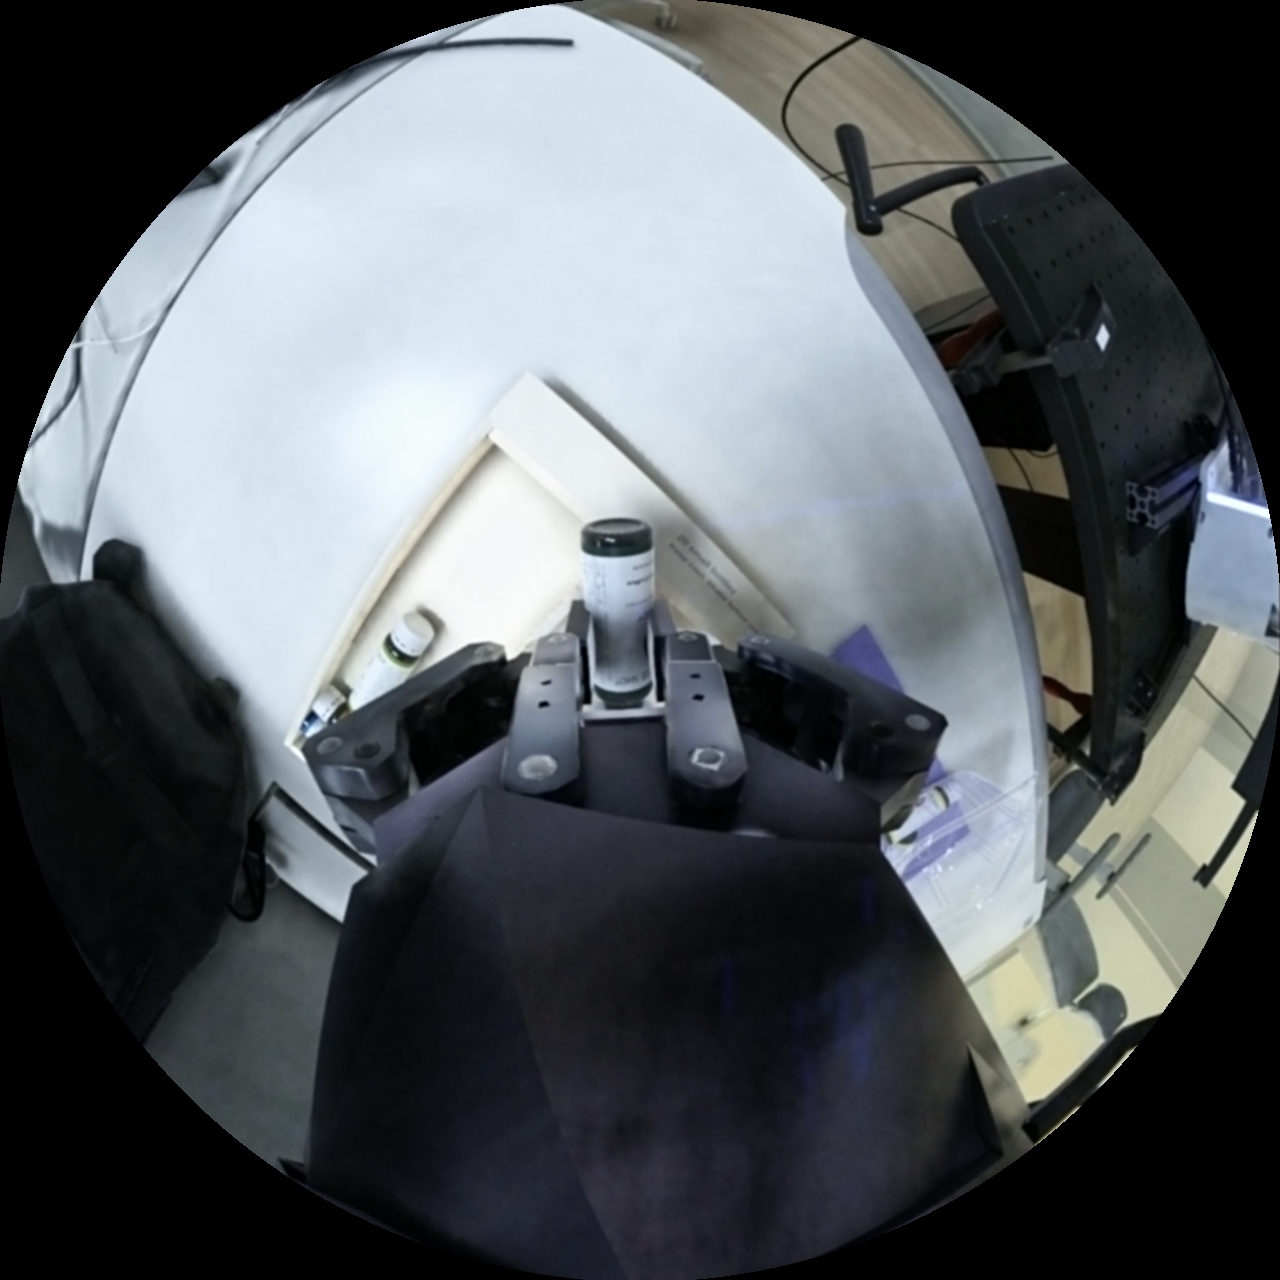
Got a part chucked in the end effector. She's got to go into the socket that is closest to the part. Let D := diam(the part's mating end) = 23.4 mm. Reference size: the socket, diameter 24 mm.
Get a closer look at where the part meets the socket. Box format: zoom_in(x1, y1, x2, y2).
zoom_in(470, 500, 760, 790)
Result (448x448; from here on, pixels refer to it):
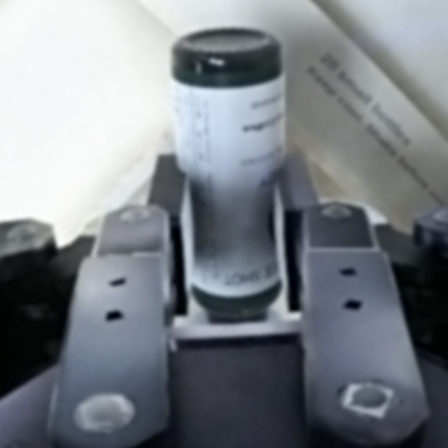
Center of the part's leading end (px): (237, 312)
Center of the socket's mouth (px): (236, 325)
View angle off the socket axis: 58°
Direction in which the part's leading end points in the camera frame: [0.02, 0.87, 0.49]
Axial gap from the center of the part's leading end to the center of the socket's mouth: 2.8 mm
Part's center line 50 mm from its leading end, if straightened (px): (231, 119)
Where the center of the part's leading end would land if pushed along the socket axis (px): (237, 322)
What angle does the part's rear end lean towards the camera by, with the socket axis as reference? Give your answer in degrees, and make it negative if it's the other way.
+7
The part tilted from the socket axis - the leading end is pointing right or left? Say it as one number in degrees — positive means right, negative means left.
0
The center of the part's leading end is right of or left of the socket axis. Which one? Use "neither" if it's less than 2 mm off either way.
neither
